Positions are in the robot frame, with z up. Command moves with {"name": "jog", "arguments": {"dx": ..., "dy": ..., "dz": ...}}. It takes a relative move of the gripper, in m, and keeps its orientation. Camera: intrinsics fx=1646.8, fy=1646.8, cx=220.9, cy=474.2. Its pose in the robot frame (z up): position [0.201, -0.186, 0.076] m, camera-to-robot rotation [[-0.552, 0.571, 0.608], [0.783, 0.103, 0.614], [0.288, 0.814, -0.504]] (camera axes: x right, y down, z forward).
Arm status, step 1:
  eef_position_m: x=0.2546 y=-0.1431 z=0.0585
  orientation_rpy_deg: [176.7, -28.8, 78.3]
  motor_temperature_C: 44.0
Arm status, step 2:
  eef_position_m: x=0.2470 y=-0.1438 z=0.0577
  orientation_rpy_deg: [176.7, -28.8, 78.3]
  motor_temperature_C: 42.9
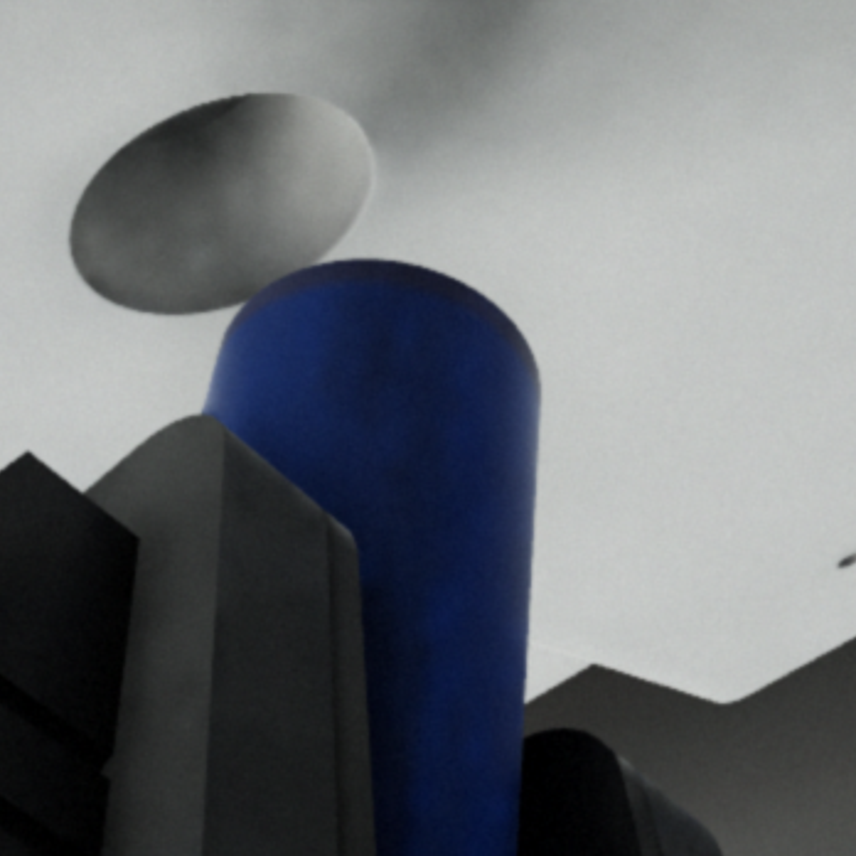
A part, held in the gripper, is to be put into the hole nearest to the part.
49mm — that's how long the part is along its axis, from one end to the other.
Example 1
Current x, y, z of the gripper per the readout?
x=0.2470 y=-0.1438 z=0.0577
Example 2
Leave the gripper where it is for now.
{"name": "jog", "arguments": {"dx": 0.0000, "dy": 0.0000, "dz": 0.0000}}
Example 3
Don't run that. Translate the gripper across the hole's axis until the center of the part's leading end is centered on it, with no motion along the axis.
{"name": "jog", "arguments": {"dx": 0.0024, "dy": -0.0032, "dz": 0.0000}}
